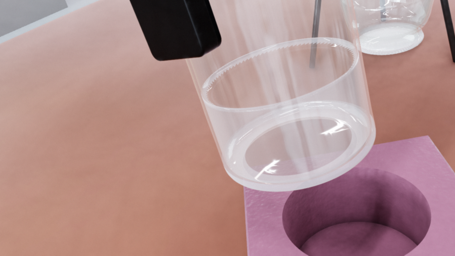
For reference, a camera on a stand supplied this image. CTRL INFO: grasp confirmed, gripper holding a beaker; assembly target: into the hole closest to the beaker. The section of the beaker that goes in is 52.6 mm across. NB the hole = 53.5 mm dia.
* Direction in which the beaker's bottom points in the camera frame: [0.29, 0.86, 0.43]
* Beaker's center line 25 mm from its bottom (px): (280, 83)
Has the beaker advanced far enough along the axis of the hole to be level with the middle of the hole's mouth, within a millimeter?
No
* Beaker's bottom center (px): (298, 148)
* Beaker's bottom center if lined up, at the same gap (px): (346, 140)
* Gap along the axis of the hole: 32.0 mm
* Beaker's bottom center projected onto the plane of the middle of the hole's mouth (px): (309, 216)
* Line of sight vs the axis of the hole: 47°
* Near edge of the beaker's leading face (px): (299, 193)
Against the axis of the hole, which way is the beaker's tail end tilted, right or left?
Left
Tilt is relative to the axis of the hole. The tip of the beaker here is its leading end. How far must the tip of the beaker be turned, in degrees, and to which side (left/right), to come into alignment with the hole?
5 degrees, left
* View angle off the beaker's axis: 60°
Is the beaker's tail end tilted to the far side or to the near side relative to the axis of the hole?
Far side
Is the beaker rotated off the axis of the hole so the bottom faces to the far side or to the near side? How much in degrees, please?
Near side, 4°
